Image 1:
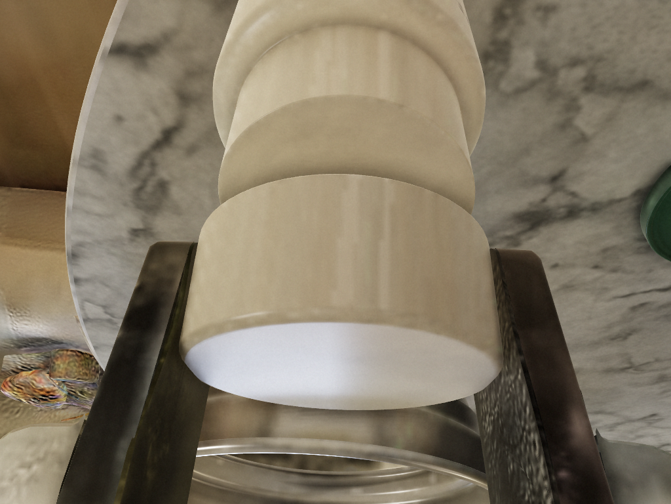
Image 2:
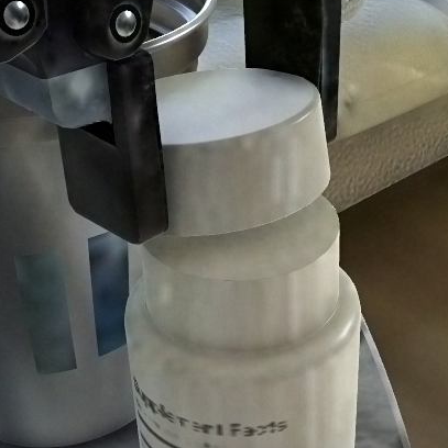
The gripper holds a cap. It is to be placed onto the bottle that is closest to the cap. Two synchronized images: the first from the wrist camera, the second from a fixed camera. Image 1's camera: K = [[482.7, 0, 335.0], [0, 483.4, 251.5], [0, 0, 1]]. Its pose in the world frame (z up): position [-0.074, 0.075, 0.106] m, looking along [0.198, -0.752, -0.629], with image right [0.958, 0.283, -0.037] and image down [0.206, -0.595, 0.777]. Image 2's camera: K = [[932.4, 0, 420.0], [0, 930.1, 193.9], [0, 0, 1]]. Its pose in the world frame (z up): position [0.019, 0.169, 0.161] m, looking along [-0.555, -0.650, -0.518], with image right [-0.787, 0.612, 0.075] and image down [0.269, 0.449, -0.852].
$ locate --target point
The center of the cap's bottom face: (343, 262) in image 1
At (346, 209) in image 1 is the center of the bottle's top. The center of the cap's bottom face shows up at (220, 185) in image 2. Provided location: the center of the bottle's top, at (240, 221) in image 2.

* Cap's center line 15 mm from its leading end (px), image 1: (341, 353)
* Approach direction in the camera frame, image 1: [0.04, -0.78, 0.63]
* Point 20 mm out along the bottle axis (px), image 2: (238, 137)
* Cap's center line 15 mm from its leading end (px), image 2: (208, 119)
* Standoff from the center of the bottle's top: 6.3 mm
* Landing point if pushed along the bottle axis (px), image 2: (221, 211)
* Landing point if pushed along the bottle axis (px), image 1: (344, 233)
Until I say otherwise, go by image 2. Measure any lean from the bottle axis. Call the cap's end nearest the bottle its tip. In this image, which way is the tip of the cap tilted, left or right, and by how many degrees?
Right, 7 degrees
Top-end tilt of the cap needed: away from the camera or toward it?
The top end needs tilting 7° toward the camera.
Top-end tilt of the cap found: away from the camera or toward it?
The top end is tilted 7° away from the camera.
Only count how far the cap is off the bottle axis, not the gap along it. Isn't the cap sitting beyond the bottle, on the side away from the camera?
Yes
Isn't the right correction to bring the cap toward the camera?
Yes
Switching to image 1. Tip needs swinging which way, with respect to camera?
Away from the camera.
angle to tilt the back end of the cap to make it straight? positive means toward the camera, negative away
+10°
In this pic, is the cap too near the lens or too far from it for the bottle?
Too far
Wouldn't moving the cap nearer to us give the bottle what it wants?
Yes
